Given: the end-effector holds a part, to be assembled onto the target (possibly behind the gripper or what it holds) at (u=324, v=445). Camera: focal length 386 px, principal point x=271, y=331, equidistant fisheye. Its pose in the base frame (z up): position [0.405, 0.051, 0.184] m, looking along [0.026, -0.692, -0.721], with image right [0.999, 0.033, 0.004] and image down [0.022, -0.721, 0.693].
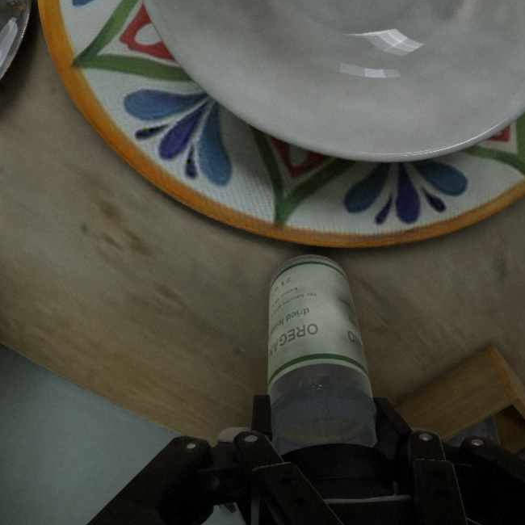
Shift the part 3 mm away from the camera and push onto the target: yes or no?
No. That move goes the wrong way. Shift the part 3 mm toward the camera. Then guide it straight on.

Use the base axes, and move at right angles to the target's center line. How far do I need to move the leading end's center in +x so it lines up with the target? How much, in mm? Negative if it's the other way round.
-1

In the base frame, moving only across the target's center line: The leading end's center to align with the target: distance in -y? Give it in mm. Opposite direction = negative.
-3

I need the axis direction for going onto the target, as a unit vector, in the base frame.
[0.00, 0.00, -1.00]

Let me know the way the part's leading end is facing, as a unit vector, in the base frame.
[0.00, 0.00, -1.00]

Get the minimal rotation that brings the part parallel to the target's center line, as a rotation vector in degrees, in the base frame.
[0, 0, 0]
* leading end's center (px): x=327, y=473
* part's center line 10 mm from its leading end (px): x=329, y=496
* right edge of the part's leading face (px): x=389, y=465
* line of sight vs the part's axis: 65.2°
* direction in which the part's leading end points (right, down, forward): [-0.01, -0.69, 0.72]
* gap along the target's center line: 12 mm
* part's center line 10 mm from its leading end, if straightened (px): x=329, y=496
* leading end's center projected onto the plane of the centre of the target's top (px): x=324, y=448
